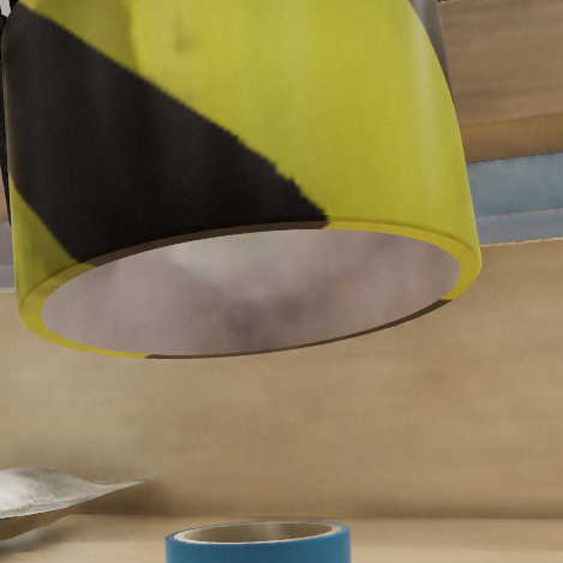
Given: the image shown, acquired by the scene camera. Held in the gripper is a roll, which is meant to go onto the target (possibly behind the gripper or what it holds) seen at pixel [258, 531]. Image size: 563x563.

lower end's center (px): (255,302)
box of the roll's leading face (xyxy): [17, 220, 481, 359]
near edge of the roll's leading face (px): (249,223)
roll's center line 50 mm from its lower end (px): (227,62)
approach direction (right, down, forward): [0.04, 1.00, -0.03]
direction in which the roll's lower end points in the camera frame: [0.13, 0.97, -0.21]

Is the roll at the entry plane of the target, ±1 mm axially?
no
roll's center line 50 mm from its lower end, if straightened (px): (246,41)
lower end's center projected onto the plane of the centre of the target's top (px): (264,530)
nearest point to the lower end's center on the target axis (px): (249,302)

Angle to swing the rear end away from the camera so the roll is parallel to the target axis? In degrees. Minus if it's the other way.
-11

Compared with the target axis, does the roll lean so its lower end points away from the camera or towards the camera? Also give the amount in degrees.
towards, 11 degrees

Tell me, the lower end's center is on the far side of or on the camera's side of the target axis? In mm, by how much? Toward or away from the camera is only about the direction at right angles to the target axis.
far side, 1.3 mm

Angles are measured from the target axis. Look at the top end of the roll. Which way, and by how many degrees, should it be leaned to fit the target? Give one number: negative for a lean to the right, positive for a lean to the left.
-4°

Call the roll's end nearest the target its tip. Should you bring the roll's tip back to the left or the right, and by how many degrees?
The left, 4°
